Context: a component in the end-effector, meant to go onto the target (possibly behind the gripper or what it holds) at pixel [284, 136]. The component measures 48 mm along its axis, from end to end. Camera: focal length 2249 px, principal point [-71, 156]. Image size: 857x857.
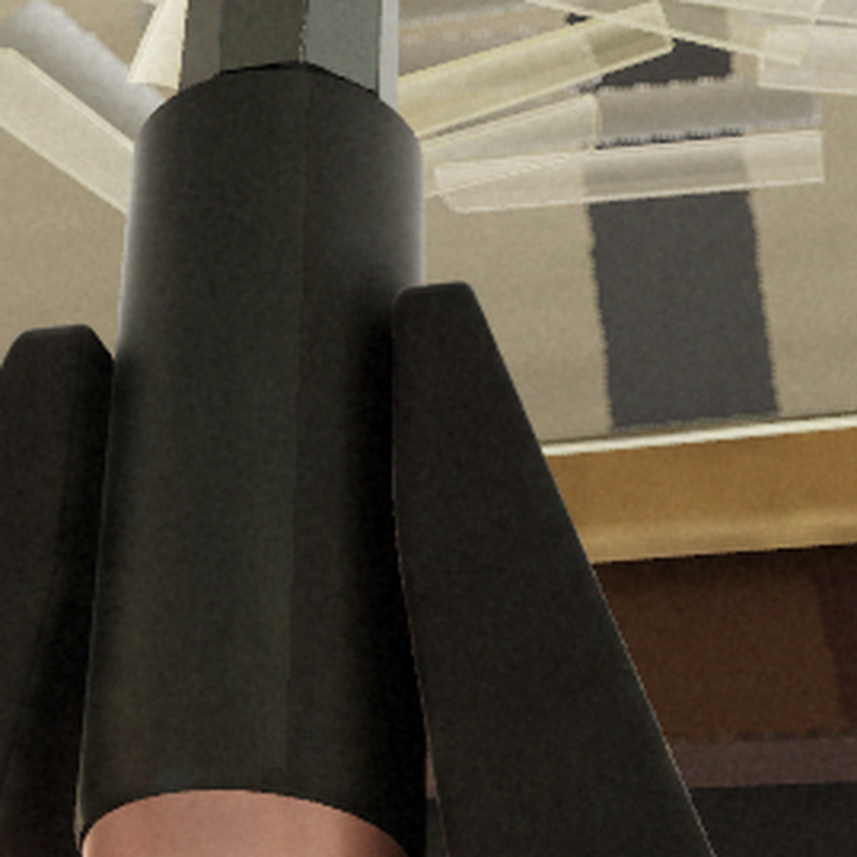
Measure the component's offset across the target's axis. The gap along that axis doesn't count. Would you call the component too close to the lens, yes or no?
No
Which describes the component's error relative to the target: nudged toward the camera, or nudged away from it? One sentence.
It's nudged away from the camera.
